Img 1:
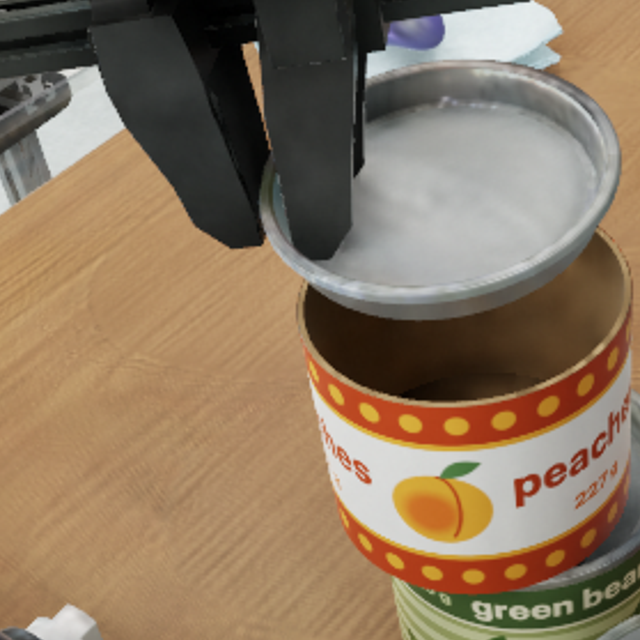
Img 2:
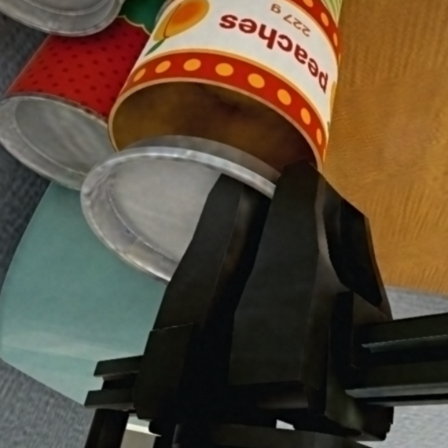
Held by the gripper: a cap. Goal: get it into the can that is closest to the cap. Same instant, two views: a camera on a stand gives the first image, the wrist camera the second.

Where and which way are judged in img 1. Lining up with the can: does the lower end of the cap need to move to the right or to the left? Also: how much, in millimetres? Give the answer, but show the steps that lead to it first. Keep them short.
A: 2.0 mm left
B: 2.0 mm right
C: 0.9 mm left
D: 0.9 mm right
Leading end at (441, 205), can at (461, 291)
Gap along the axis ≈ 18.5 mm
Pushed straight in, it lands at (449, 282)
Its miss has a component of 10.4 px to the left
Scale that way ≈ 5.1 px/mm
Offset = 10.4 / 5.1 = 2.0 mm
Answer: B

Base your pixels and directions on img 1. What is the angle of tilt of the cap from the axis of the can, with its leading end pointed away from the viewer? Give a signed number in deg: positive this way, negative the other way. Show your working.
If it were straight, the cap would be seen about 55° from end-on
It's seen about 50° from end-on
Its rear end leans 55 - 50 = 5° toward the viewer, so its leading end points away from the viewer
Answer: 5

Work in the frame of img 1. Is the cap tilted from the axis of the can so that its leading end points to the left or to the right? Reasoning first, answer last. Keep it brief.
Leading end at (441, 205)
10 mm back along its center line: (434, 163)
If it were straight, that would be at (436, 160)
The difference has a component of 2.3 px to the left
At about 5.5 px/mm, that's 2.3 / 5.5 = 0.4 mm
Its rear end leans asin(0.4 / 10) = 2° that way, so its leading end points to the right
Answer: Right

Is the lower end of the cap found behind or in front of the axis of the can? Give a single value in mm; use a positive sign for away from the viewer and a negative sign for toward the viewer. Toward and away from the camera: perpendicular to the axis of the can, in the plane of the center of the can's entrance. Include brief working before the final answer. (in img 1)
Img 1: leading end at (441, 205), can at (461, 291)
Img 2: leading end at (210, 213), can at (214, 158)
Let g be the gap along the axis, d the offset away from img 1's camera, and s the offset to the right in img 1
s ≈ -2.0 mm
In img 1 it looks 16.4 mm out along the axis: 0.78 g + 0.62 d = 16.4
In img 2 it looks 3.7 mm across the axis (right is positive): 0.86 d - 0.5 s = 3.7
Solving: g = 18.5 mm, d = 3.1 mm
Answer: 3.1
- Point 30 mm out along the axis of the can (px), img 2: (184, 246)
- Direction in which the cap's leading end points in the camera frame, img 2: [0.21, -0.71, 0.67]
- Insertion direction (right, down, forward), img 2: [0.18, -0.78, 0.60]
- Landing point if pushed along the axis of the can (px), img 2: (226, 162)

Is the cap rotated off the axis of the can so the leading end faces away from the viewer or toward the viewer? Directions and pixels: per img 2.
Away

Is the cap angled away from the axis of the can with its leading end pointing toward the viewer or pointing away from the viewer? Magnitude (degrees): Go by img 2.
Away, 5°
